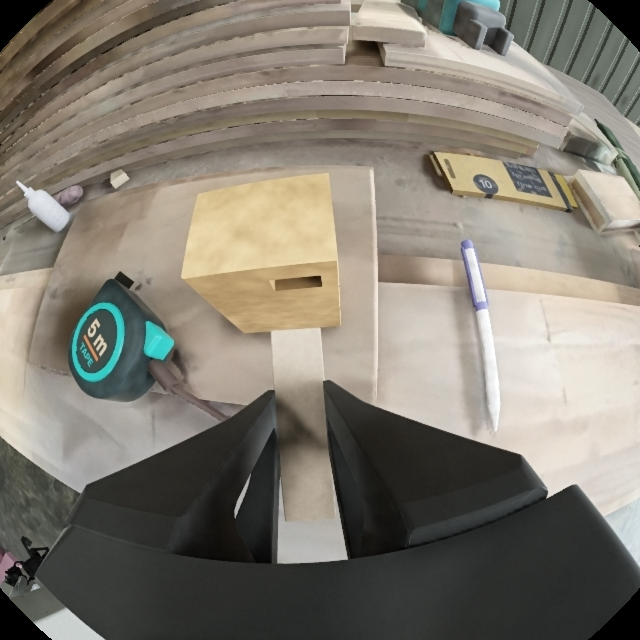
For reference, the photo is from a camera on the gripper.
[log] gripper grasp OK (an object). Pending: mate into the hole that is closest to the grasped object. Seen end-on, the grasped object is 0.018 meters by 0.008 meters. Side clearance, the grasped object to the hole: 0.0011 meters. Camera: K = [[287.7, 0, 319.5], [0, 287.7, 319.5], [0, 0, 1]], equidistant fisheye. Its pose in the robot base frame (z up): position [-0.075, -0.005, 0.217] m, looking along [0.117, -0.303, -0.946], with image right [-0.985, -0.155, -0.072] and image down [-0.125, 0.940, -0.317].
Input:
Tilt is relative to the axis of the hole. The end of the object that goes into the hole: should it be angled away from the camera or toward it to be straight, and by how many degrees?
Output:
Away from the camera, 2°

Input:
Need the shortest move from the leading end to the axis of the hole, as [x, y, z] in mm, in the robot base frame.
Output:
[-0.8, -0.2, 0.0]

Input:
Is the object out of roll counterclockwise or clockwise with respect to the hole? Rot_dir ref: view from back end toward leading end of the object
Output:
Clockwise

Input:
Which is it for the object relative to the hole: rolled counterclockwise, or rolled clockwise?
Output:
Clockwise

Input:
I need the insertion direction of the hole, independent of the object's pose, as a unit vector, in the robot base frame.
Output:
[0.21, -0.98, 0.00]

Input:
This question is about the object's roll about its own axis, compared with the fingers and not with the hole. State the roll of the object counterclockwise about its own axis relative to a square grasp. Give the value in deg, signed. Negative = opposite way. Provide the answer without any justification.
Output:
-1

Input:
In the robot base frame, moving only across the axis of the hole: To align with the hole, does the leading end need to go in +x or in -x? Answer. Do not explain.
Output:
-x

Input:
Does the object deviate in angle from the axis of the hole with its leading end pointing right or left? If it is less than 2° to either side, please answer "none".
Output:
none

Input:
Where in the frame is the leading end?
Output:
(295, 331)

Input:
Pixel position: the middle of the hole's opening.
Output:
(296, 283)

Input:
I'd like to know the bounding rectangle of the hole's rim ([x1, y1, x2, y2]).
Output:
[268, 275, 322, 291]

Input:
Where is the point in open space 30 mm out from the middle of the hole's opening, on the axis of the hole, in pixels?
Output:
(298, 358)

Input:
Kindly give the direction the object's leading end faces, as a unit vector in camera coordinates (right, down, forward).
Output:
[-0.08, -0.96, 0.28]

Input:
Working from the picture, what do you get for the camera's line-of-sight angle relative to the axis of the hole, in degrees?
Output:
64°

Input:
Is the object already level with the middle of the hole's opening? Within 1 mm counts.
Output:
No

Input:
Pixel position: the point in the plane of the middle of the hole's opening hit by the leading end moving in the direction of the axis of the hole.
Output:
(294, 283)
